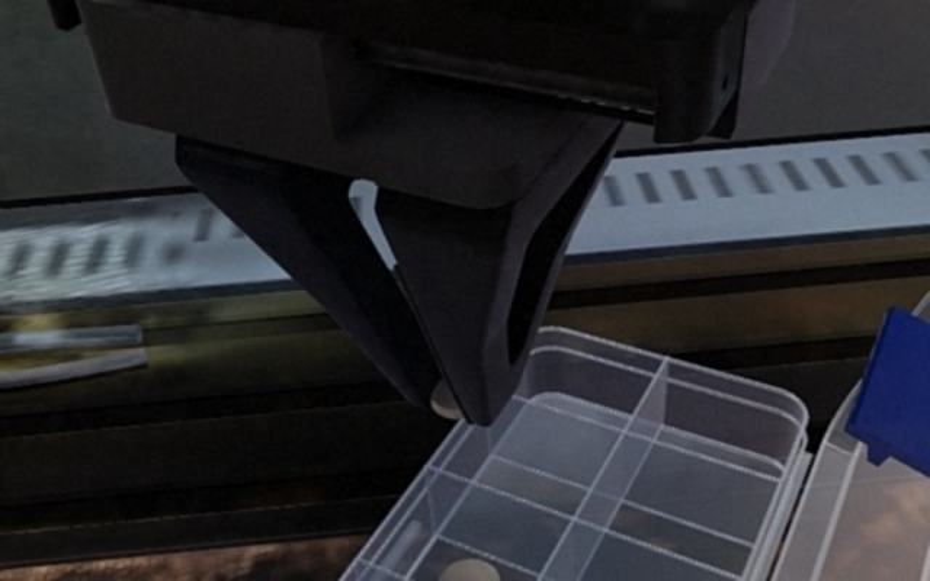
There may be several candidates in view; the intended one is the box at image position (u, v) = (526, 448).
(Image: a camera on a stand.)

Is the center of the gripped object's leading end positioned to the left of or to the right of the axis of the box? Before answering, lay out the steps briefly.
Bottom at (460, 403), box at (526, 448)
Gap along the axis ≈ 1.4 mm
Pushed straight in, it lands at (460, 408)
Its miss has a component of 63.2 px left
Scale that way ≈ 5.02 px/mm
Offset = 63.2 / 5.02 = 12.6 mm
So: Left

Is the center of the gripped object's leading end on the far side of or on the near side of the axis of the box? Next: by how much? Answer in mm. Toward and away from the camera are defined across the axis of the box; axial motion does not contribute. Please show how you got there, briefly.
Bottom at (460, 403), box at (526, 448)
Gap along the axis ≈ 1.4 mm
Pushed straight in, it lands at (460, 408)
Its miss has a component of 43.4 px to the far side
Scale that way ≈ 3.48 px/mm
Offset = 43.4 / 3.48 = 12.5 mm
So: 12.5 mm to the far side
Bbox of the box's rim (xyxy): [428, 389, 621, 516]
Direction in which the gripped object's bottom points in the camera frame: [0.06, 0.80, 0.59]
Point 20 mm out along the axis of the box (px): (524, 370)
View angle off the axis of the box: 45°
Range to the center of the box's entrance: 20.8 cm
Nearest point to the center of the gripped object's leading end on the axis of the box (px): (526, 443)
